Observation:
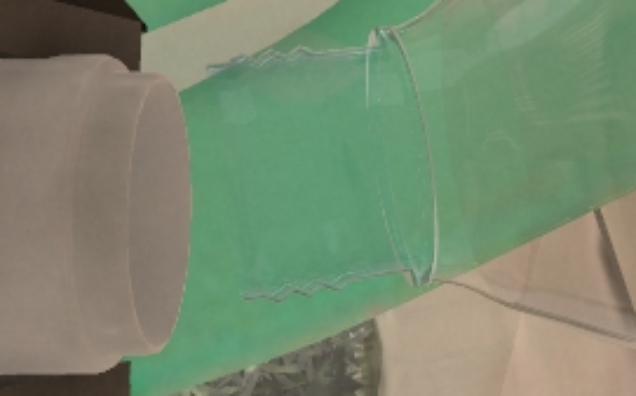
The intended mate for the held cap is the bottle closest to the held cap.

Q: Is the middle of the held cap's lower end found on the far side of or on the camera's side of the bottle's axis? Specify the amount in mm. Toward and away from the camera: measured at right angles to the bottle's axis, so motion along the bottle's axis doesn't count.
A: Unclear from this view: probably between 12.0 mm to the camera's side and 3.0 mm to the far side. I'd look again from closer, or from another side.
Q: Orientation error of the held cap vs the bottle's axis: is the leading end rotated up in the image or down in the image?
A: Down
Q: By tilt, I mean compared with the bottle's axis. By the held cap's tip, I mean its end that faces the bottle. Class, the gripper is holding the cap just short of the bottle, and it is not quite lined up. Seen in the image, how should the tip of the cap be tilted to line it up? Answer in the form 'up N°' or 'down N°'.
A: up 9°
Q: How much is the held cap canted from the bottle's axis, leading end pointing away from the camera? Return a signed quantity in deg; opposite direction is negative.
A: -13
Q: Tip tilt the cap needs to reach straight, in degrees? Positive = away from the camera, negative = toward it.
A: +13°
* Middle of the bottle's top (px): (245, 179)
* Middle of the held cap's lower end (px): (162, 212)
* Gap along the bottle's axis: 8.6 mm
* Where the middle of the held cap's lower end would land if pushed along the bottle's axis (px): (248, 198)
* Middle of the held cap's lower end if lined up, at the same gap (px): (159, 192)
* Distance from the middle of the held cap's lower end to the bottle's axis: 2.0 mm
